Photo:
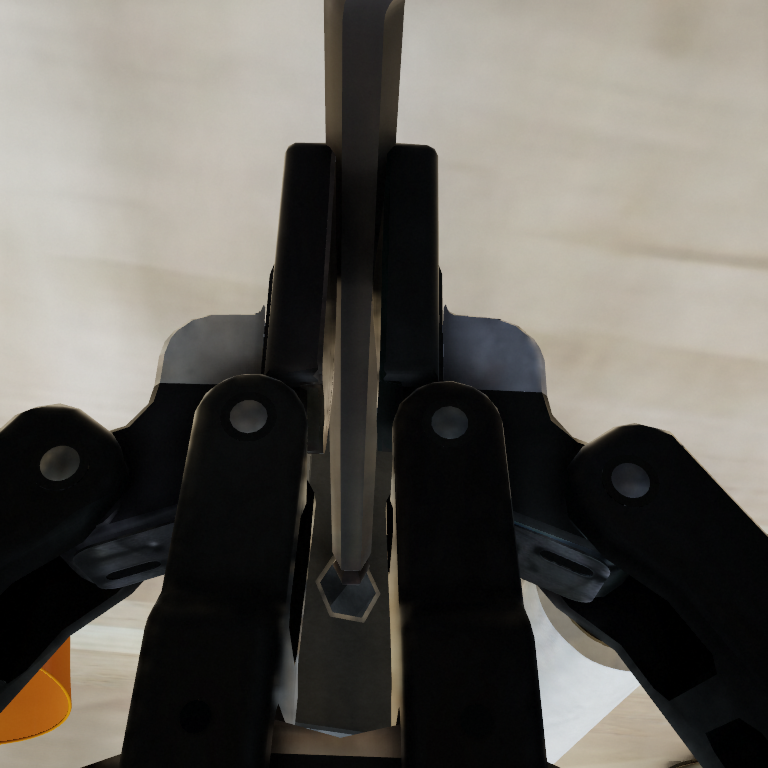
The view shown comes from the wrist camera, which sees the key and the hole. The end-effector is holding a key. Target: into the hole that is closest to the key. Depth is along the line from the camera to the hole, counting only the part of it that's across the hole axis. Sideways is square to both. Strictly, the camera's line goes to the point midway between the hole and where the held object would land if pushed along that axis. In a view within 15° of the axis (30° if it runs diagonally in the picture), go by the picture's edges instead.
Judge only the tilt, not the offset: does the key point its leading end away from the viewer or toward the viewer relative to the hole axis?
away
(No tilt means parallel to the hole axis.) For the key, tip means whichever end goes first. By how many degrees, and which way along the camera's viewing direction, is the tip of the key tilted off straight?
13° away from the camera
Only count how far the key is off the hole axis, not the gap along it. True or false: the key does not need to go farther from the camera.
True
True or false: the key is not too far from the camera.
False
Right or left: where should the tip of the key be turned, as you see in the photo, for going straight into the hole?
left
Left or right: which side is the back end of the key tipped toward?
Left
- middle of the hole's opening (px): (348, 588)
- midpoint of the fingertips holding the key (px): (362, 192)
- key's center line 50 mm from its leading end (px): (355, 463)
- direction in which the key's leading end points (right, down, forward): [-0.04, 0.62, 0.79]
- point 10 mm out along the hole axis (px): (363, 569)
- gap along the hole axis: 1 mm
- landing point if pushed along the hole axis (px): (349, 575)
